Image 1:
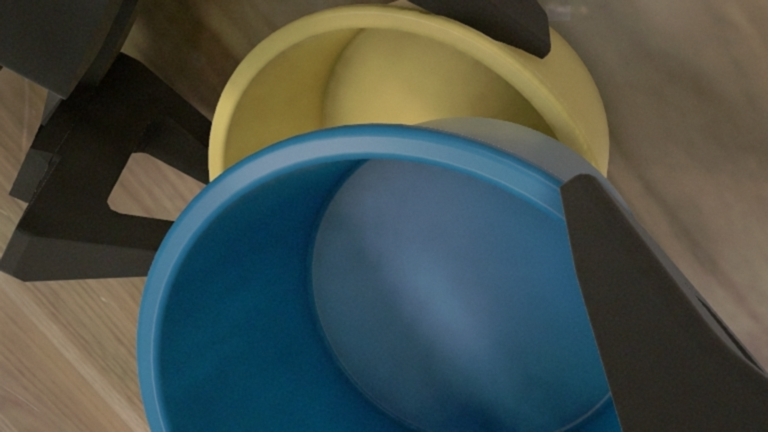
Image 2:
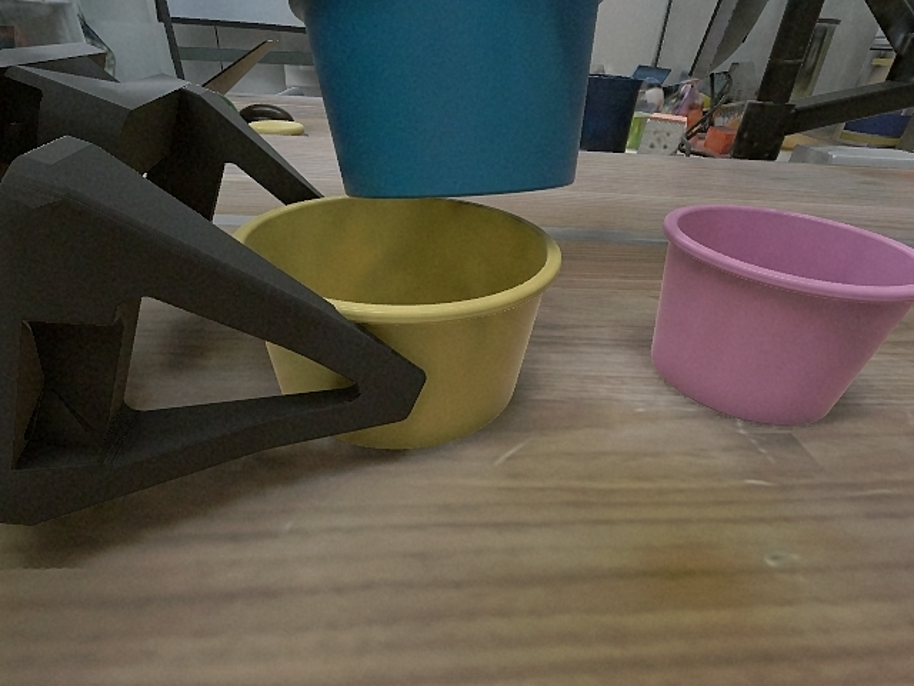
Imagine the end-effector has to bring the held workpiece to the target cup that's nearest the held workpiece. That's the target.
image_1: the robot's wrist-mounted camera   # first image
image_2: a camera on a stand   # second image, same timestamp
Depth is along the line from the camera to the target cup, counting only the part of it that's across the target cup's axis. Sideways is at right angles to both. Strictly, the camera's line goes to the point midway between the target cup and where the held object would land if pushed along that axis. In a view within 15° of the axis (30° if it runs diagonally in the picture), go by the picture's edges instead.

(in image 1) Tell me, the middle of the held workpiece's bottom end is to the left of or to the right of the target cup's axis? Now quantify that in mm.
right, 20.8 mm
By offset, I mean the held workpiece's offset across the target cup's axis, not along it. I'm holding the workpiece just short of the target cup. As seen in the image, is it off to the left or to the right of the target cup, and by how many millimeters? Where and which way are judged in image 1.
To the right, 20.8 mm
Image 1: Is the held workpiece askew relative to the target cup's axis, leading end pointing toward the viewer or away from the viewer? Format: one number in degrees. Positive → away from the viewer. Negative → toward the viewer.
12
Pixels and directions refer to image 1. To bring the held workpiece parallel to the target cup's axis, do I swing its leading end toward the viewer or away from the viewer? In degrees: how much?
toward, 12 degrees
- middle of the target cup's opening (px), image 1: (389, 223)
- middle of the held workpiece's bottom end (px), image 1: (471, 287)
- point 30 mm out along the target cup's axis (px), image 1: (324, 304)
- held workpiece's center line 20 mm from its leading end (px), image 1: (445, 333)
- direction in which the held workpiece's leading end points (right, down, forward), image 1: [0.32, -0.30, 0.90]
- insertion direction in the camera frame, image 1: [0.40, -0.47, 0.79]
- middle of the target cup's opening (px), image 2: (399, 236)
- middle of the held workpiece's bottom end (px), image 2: (459, 188)
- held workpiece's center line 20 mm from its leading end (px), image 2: (455, 114)
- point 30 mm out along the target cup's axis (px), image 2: (399, 121)
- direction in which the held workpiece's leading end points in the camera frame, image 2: [0.05, 0.93, 0.35]
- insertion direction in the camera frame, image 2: [-0.06, 0.85, 0.52]
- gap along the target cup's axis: 10.7 mm
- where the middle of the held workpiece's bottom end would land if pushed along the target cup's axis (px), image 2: (457, 223)
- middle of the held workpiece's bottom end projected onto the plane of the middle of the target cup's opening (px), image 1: (487, 258)
